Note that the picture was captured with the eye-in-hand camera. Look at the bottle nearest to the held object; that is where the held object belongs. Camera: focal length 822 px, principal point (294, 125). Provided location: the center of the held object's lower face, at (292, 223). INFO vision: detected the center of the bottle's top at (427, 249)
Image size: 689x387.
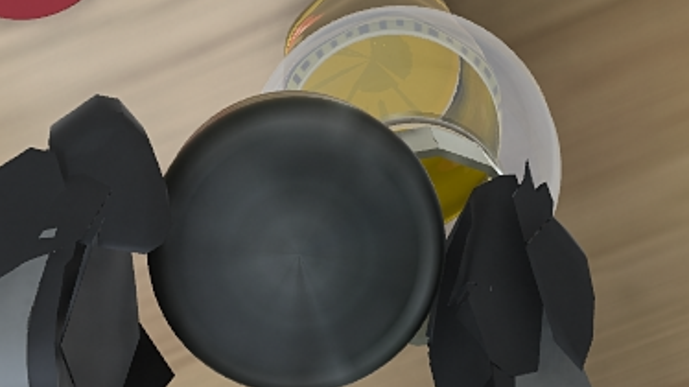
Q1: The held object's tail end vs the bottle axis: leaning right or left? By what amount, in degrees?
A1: Right, 6°
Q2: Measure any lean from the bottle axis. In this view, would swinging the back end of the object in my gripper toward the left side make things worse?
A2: No
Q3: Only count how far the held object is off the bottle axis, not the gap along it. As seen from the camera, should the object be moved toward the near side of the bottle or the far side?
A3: far
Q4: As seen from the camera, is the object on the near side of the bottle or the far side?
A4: near
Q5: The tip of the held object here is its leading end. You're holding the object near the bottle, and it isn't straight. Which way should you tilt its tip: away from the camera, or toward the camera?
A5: toward
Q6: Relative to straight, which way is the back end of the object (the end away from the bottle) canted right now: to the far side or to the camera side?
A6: Camera side
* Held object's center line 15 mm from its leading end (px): (297, 245)
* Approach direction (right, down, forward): [0.05, -0.23, 0.97]
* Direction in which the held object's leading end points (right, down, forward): [-0.05, -0.09, 1.00]
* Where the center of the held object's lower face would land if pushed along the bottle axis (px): (295, 201)
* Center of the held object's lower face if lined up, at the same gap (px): (434, 275)
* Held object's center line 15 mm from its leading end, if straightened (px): (286, 260)
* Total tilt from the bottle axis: 10°
